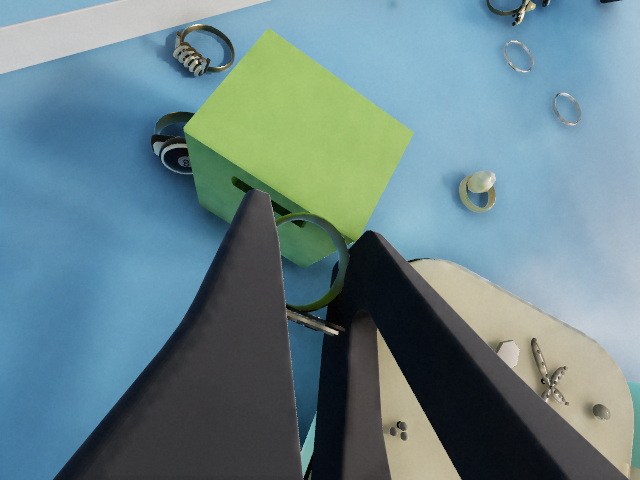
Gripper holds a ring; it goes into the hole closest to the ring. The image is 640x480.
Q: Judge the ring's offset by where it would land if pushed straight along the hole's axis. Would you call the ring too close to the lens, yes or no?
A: Yes

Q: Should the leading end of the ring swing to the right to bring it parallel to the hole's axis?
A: yes

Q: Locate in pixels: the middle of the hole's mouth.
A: (269, 203)

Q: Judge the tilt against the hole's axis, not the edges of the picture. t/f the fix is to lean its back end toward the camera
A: true

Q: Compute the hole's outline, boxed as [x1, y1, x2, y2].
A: [230, 174, 308, 229]

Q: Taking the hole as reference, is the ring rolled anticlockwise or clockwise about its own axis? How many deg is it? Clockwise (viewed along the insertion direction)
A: clockwise, 8 degrees

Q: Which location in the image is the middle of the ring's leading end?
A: (320, 217)

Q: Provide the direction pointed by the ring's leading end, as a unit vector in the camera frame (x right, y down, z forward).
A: [0.37, -0.91, 0.22]

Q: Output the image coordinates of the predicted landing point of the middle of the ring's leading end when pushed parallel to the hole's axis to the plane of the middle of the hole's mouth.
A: (323, 212)

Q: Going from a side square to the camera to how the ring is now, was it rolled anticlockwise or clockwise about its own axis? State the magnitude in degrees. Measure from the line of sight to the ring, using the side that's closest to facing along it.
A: clockwise, 17 degrees

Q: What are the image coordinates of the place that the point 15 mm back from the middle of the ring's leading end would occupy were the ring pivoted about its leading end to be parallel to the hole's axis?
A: (283, 280)

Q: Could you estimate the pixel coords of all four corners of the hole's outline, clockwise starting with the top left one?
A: (231, 174), (308, 223), (302, 229), (230, 183)
